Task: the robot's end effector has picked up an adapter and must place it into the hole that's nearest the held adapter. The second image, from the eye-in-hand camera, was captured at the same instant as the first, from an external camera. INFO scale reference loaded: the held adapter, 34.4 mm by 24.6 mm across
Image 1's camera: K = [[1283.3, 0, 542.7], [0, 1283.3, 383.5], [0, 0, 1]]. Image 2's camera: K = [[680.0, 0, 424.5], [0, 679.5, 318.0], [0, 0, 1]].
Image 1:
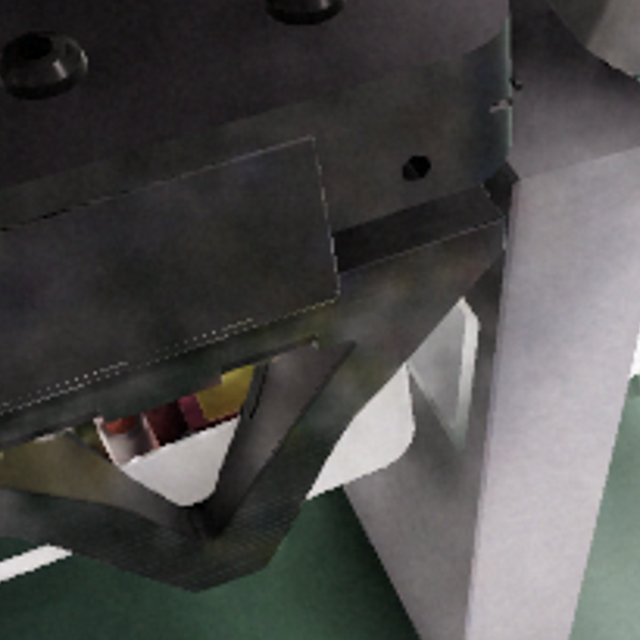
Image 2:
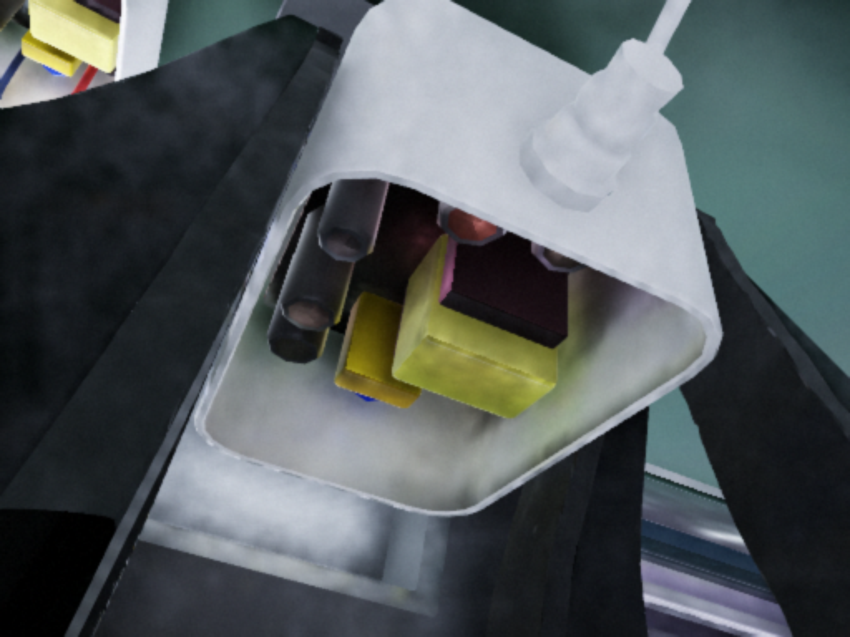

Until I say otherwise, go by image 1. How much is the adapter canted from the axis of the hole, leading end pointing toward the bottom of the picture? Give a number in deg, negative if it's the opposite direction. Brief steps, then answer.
Leading end at (380, 321)
30 mm back along its center line: (182, 398)
If it were straight, that would be at (178, 384)
The difference has a component of 14.9 px toward the bottom of the picture
At about 7.21 px/mm, that's 14.9 / 7.21 = 2.1 mm
Its back end leans asin(2.1 / 30) = 4° that way, so its leading end points toward the top of the picture
Answer: -4
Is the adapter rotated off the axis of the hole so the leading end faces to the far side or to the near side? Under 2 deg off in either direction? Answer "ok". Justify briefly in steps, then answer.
If it were straight, the adapter would be seen about 74° from end-on
It's seen about 81° from end-on
Its back end leans 81 - 74 = 7° to the far side, so its leading end points to the near side
Answer: Near side
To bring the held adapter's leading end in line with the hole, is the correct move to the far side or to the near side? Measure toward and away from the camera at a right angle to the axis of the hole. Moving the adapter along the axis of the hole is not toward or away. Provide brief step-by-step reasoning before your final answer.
Image 1: leading end at (380, 321), hole at (407, 294)
Image 2: leading end at (347, 400), hole at (308, 451)
Let g be the gap along the axis, d the offset away from image 1's camera, and s the offset downward in image 1
s ≈ 2.6 mm
In image 1 it looks 5.0 mm out along the axis: 0.96 g + 0.3 d = 5.0
In image 2 it looks 8.0 mm out along the axis: 0.32 g + 0.92 d + 0.23 s = 8.0
Solving: g = 3.0 mm, d = 7.0 mm
Answer: Near side
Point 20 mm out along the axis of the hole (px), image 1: (272, 335)
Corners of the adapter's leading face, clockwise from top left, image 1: (332, 201), (408, 336), (426, 439), (356, 308)
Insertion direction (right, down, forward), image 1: [0.88, -0.30, 0.37]
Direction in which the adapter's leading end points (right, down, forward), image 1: [0.90, -0.37, 0.25]
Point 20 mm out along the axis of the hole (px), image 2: (353, 403)
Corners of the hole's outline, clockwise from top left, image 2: (206, 319), (450, 403), (415, 591), (126, 512)
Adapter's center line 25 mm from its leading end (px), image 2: (430, 296)
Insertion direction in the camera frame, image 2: [-0.37, 0.41, 0.83]
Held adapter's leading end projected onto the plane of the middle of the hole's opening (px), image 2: (341, 407)
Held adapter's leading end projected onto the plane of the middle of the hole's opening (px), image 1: (399, 315)
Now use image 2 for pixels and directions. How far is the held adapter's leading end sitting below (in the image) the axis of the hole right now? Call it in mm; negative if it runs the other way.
-6.4
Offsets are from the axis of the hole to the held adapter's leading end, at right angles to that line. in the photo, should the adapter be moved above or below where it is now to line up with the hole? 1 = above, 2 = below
2
